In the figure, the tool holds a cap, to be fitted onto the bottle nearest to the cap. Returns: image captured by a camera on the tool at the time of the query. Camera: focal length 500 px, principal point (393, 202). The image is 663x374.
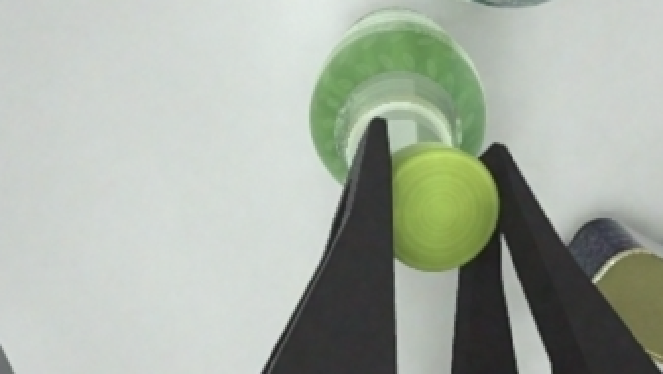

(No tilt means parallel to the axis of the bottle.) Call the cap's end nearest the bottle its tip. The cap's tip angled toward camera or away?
away
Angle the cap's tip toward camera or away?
toward
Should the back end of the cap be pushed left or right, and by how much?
Left, 13.0°
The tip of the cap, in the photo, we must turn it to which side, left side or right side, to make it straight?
right
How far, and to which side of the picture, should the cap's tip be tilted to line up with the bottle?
13.0° to the right
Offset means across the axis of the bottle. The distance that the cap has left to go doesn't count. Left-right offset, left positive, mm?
-5.4 mm
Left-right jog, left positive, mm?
5.4 mm
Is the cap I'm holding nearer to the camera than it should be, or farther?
It's farther than it should be.
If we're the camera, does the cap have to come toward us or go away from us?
toward us
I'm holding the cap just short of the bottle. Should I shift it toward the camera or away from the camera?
I should shift it toward the camera.
